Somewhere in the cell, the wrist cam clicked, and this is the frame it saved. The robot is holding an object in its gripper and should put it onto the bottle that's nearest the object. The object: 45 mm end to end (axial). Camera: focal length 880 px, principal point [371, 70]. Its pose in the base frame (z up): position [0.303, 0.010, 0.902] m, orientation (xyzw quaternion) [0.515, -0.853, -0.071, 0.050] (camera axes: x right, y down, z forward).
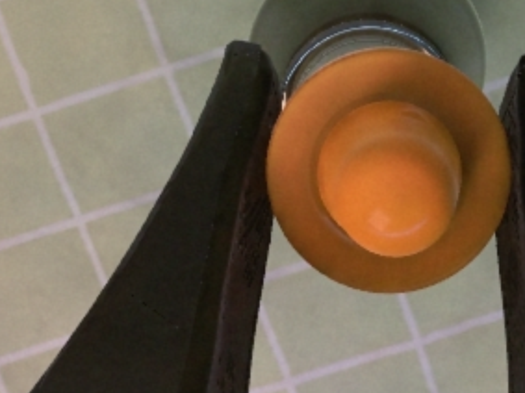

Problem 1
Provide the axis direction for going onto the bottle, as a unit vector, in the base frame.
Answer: [0.00, 0.00, -1.00]

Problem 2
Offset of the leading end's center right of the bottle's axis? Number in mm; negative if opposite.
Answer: 2

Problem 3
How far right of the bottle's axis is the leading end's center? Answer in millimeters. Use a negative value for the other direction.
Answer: 2

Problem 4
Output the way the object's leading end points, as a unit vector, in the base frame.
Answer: [-0.16, 0.08, -0.98]

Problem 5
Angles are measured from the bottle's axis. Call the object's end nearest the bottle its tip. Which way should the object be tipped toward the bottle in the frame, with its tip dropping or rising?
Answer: rising

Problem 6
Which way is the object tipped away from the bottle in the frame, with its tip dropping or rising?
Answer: dropping

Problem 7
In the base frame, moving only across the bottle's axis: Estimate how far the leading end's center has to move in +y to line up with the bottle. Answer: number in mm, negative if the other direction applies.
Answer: 2
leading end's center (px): [385, 158]
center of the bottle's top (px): [368, 114]
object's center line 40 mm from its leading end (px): [395, 196]
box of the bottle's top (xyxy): [293, 40, 443, 186]
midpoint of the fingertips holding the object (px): [388, 87]
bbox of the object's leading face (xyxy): [274, 47, 496, 269]
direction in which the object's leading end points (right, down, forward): [-0.01, 0.01, 1.00]
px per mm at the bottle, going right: 5.8
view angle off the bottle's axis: 12.9°
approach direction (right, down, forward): [-0.01, -0.17, 0.98]

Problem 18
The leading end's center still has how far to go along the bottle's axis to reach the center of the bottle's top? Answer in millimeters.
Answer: Unclear when looking along the axis: probably 21 to 37 mm. A side view would settle it.
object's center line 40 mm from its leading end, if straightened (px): [397, 271]
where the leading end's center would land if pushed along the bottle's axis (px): [381, 114]
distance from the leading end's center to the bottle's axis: 2 mm
